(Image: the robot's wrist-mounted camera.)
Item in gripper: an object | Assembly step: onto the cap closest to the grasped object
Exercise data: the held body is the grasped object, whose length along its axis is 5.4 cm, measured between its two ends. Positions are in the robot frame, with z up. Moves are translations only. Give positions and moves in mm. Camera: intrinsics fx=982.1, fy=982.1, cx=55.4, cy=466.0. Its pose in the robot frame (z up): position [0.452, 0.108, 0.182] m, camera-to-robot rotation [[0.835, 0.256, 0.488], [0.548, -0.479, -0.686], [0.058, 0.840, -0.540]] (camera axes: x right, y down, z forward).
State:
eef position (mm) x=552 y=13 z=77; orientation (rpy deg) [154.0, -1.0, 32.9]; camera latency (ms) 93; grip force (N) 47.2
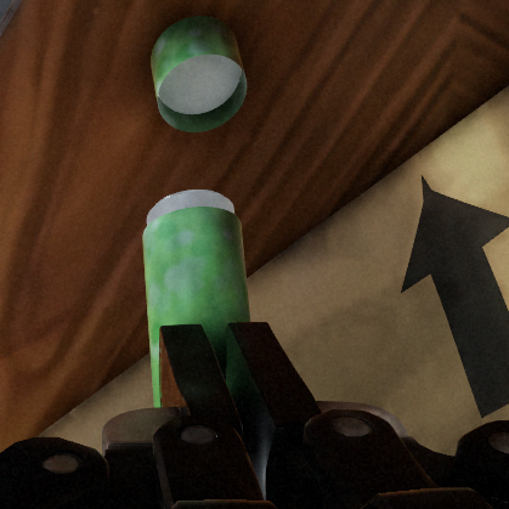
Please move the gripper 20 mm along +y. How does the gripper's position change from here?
x=0 y=20 z=0

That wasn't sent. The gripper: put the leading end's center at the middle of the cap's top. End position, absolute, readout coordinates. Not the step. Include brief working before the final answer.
Now at x=552 y=13 z=77
Move by x=5 y=5 z=-36
x: 552 + 5 = 557
y: 13 + 5 = 18
z: 77 - 36 = 41
Answer: x=557 y=18 z=41
